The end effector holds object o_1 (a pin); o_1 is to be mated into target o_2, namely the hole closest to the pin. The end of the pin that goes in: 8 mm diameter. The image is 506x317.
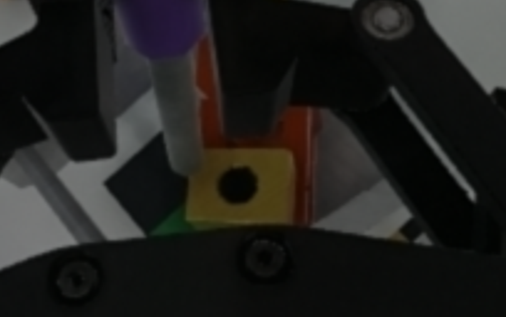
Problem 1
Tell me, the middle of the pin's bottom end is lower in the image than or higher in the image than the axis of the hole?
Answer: higher
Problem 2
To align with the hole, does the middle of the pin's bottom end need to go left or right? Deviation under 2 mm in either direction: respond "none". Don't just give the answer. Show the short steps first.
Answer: Leading end at (188, 167), hole at (237, 184)
Gap along the axis ≈ 3.5 mm
Pushed straight in, it lands at (191, 171)
Its miss has a component of 45.4 px left
Scale that way ≈ 4.09 px/mm
Offset = 45.4 / 4.09 = 11.1 mm
Answer: right
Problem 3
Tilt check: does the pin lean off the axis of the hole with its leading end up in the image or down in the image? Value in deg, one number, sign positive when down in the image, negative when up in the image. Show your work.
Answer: Leading end at (188, 167)
50 mm back along its center line: (165, 35)
If it were straight, that would be at (114, 73)
The difference has a component of 35.2 px up in the image
At about 5.38 px/mm, that's 35.2 / 5.38 = 6.5 mm
Its back end leans asin(6.5 / 50) = 7° that way, so its leading end points down in the image
Answer: +7
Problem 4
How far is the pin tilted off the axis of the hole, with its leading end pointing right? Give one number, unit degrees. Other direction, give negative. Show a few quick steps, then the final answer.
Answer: Leading end at (188, 167)
50 mm back along its center line: (165, 35)
If it were straight, that would be at (114, 73)
The difference has a component of 48.6 px right
At about 5.82 px/mm, that's 48.6 / 5.82 = 8.4 mm
Its back end leans asin(8.4 / 50) = 10° that way, so its leading end points left
Answer: -10
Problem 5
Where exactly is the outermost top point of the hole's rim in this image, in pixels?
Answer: (236, 167)
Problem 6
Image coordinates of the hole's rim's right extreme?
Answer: (256, 183)
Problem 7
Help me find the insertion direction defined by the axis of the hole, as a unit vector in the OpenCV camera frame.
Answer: [0.27, 0.30, 0.91]
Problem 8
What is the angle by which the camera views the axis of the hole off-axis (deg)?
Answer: 19
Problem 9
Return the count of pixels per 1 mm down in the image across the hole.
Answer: 4.0
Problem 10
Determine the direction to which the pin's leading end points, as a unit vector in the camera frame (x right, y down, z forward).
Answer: [0.10, 0.43, 0.89]
